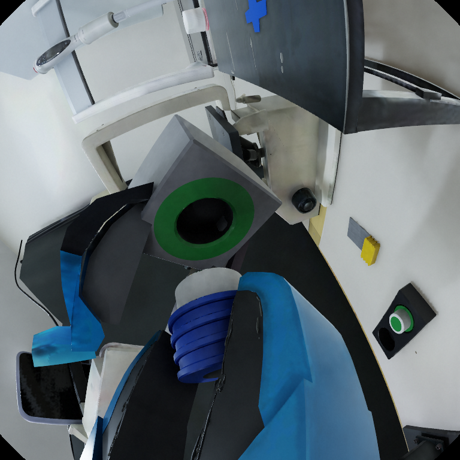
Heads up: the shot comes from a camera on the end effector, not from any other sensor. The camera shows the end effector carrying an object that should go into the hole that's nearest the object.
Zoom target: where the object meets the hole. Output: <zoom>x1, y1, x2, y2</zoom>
<zoom>70, 160, 280, 370</zoom>
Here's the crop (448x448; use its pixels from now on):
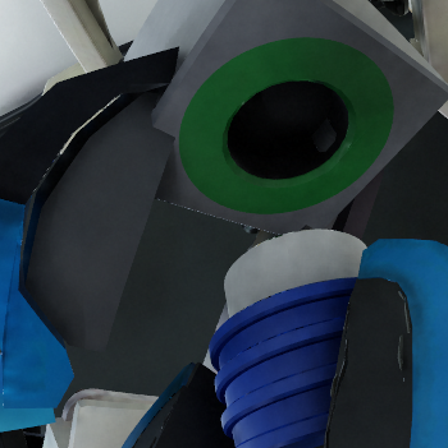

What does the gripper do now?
Swing the object's rear end 3° to the right, pivoting on its leading end. Move the object 9.8 mm to the right and 5.3 mm nearer to the camera. Then slide it straight in.
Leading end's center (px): [297, 273]
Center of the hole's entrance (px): [290, 138]
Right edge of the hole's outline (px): [352, 115]
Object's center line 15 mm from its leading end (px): [315, 334]
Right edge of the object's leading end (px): [367, 249]
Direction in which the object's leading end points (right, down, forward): [-0.28, -0.66, 0.70]

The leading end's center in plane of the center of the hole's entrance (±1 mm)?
No
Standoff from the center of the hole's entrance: 35.8 mm
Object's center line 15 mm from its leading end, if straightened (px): [319, 332]
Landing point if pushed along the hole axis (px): [260, 164]
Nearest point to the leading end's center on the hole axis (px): [335, 244]
